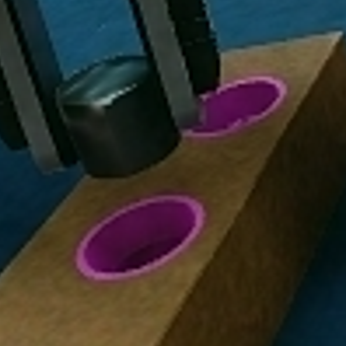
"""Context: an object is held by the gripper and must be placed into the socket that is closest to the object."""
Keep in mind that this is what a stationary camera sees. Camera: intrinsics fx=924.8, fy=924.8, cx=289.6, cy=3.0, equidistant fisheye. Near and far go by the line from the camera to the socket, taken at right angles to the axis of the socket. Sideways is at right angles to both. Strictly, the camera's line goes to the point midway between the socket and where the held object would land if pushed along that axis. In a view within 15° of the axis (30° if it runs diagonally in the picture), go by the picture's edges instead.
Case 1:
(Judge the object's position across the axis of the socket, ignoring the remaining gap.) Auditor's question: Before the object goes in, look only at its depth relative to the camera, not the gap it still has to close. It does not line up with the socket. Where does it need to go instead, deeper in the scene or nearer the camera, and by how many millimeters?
Deeper in the scene, 4.4 mm
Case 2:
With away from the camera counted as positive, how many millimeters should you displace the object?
4.4 mm
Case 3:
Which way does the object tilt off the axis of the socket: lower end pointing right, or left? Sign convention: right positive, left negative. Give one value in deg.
-2.8
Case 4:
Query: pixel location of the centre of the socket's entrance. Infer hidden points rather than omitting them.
[139, 235]
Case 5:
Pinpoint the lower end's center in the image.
[131, 151]
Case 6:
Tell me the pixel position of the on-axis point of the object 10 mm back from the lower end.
[116, 110]
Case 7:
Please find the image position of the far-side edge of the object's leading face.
[122, 131]
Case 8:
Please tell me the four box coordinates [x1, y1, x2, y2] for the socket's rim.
[83, 200, 195, 273]
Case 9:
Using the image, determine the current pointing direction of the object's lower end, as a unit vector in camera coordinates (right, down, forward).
[0.26, 0.90, 0.34]
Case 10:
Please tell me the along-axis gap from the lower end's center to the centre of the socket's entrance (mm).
21.7
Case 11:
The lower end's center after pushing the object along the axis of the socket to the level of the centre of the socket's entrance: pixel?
[169, 231]
